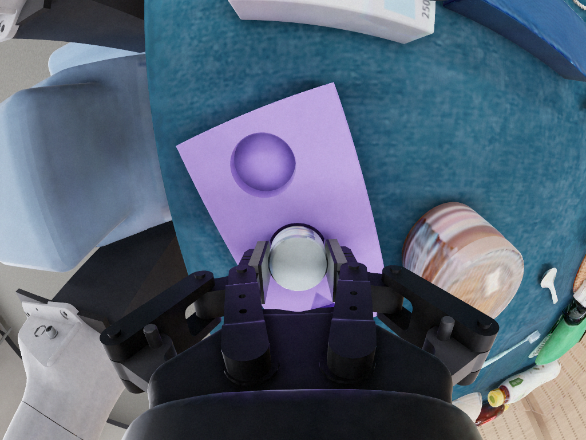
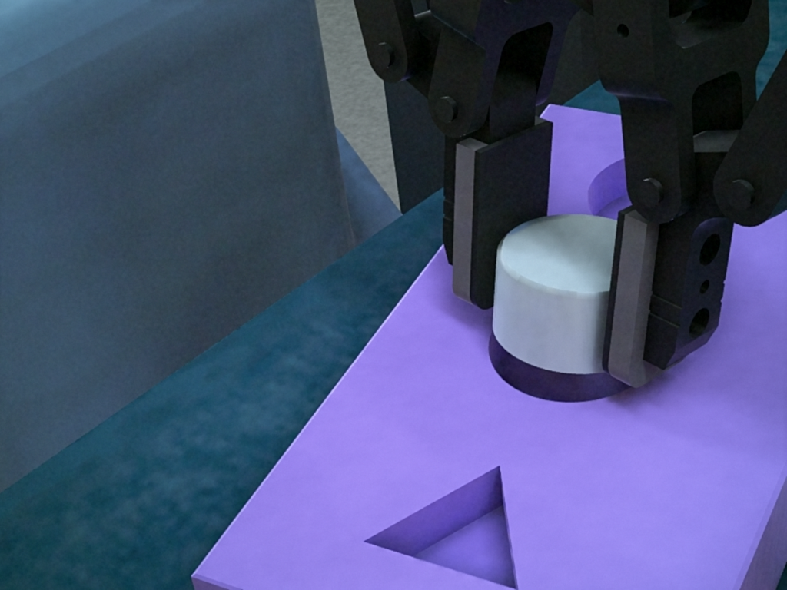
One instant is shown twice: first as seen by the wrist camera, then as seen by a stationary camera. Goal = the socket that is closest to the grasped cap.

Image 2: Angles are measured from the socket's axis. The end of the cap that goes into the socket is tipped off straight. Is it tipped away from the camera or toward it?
toward
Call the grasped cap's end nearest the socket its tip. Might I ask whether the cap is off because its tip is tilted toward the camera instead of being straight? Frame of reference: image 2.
Yes
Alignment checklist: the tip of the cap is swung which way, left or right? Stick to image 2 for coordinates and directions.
left
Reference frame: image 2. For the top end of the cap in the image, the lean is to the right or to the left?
right
